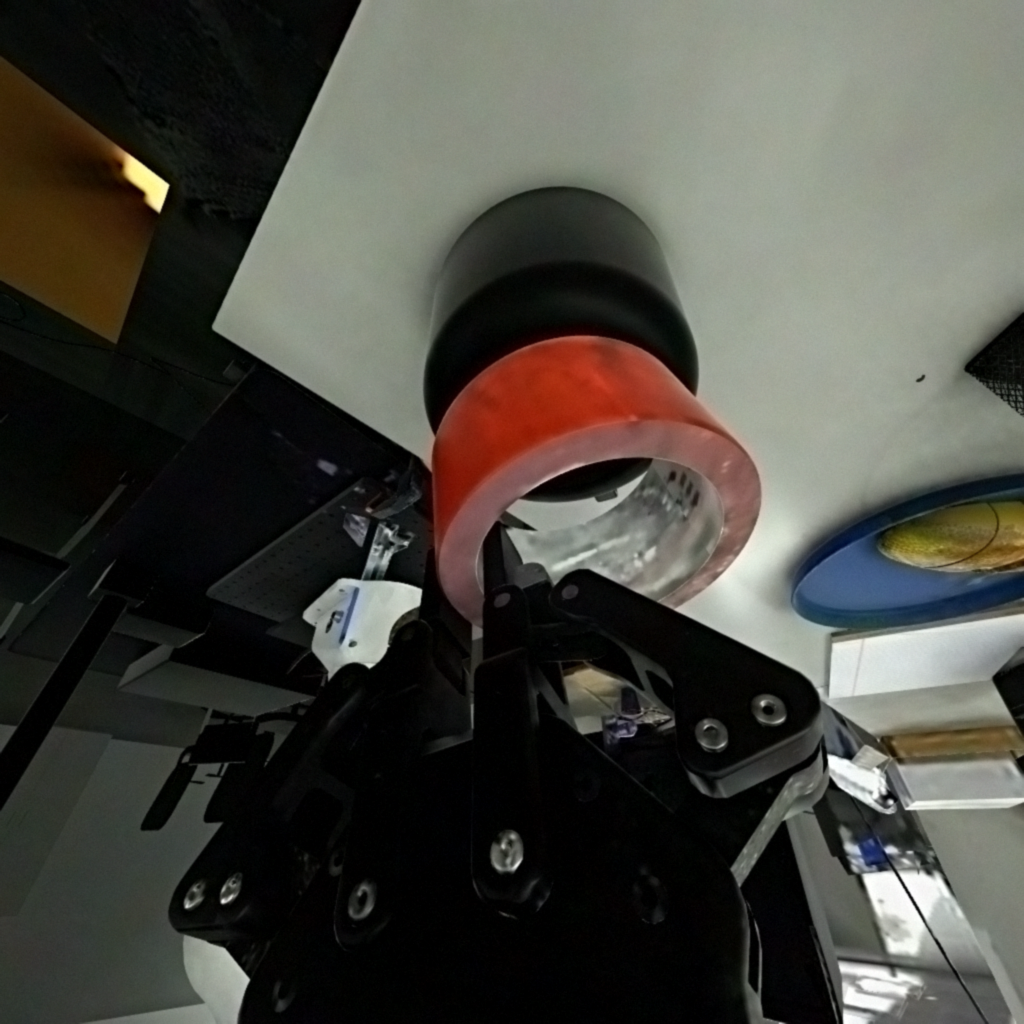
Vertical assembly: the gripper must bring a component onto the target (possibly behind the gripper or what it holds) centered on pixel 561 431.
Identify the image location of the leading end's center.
(561, 462)
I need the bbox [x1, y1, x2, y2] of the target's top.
[464, 340, 662, 495]
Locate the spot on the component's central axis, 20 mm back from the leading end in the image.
(575, 496)
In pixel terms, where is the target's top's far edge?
(567, 495)
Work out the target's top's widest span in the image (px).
199
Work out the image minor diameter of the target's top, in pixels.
153
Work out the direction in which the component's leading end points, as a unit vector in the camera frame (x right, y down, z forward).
[-0.16, -0.69, 0.71]
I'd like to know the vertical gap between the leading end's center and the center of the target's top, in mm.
20
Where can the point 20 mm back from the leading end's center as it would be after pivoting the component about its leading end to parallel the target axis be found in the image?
(565, 501)
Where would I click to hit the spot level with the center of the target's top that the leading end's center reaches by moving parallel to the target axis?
(558, 428)
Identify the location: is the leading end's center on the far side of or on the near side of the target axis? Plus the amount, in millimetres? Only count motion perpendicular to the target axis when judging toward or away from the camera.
2 mm to the near side
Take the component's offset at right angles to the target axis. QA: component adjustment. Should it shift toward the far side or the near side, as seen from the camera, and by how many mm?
Far side, 2 mm
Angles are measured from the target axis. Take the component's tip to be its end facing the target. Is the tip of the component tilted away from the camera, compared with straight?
Yes
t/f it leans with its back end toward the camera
true
